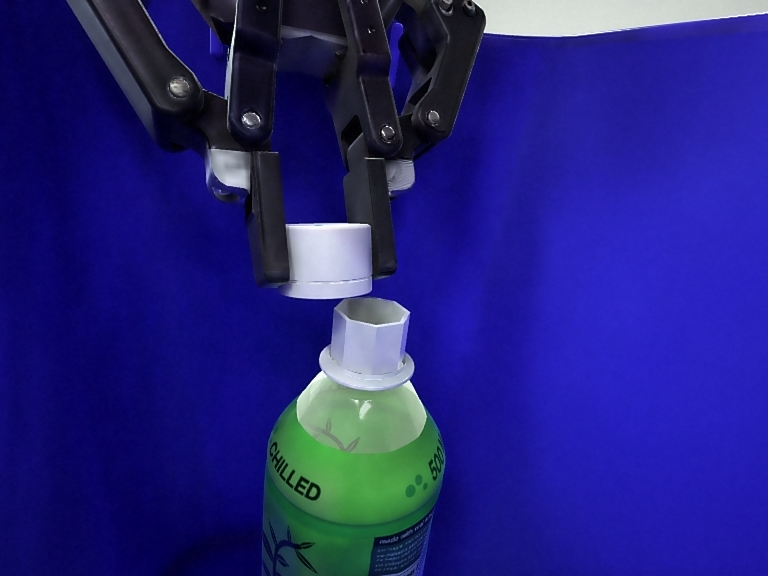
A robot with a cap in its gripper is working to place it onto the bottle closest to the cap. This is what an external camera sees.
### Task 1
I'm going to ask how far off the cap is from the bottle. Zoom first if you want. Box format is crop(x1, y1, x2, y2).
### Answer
crop(220, 120, 520, 420)
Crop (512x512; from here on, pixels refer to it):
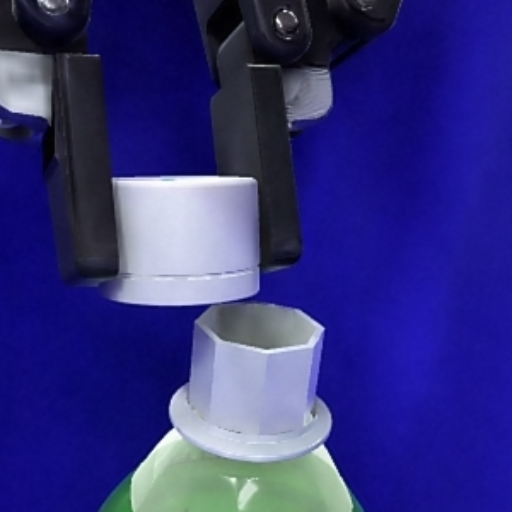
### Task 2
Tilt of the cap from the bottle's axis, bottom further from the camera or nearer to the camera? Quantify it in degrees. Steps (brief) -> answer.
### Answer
If it were straight, the cap would be seen about 69° from end-on
It's seen about 80° from end-on
Its tail end leans 80 - 69 = 11° further from the camera, so its bottom points nearer to the camera
=> 11° nearer
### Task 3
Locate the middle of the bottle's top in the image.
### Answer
[260, 325]
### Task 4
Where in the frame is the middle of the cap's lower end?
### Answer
[180, 290]
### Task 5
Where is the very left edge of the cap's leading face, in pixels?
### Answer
[99, 291]
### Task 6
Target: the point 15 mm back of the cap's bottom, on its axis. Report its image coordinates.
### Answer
[178, 210]
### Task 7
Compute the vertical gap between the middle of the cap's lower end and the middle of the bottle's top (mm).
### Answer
5.3
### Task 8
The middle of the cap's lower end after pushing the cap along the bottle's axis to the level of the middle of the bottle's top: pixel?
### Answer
[178, 316]
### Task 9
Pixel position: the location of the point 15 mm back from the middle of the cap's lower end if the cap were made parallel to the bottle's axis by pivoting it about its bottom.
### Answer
[185, 213]
